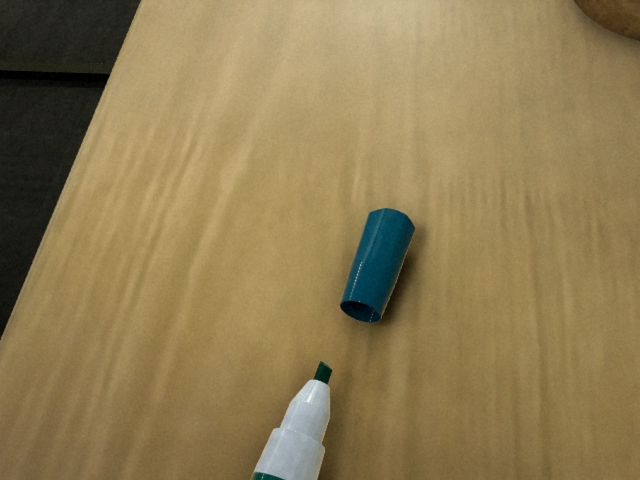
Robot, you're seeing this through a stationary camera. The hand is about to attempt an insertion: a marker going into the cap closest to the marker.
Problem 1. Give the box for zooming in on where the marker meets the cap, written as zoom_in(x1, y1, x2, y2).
zoom_in(210, 270, 410, 470)
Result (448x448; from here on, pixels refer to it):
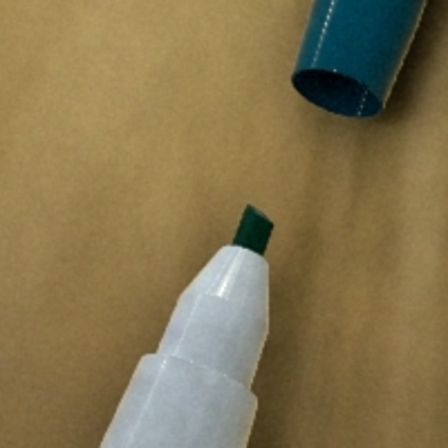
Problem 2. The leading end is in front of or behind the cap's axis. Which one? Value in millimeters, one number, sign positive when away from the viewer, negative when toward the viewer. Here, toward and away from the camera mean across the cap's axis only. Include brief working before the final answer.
Leading end at [260, 206], cap at [336, 93]
Gap along the axis ≈ 21.3 mm
Pushed straight in, it lands at [310, 69]
Its miss has a component of 13.7 px toward the viewer
Scale that way ≈ 3.0 px/mm
Offset = 13.7 / 3.0 = 4.6 mm
=> -4.6
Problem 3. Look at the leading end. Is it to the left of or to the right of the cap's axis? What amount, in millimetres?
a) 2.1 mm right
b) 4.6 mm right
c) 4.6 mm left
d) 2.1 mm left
c
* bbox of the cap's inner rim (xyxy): [293, 69, 380, 116]
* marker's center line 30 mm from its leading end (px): [180, 423]
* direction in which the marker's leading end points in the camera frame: [0.33, -0.80, 0.50]
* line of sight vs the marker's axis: 70°
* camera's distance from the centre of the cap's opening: 21.7 cm
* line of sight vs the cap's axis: 65°
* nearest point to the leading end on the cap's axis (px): [289, 229]
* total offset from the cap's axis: 6.5 mm
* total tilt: 1°
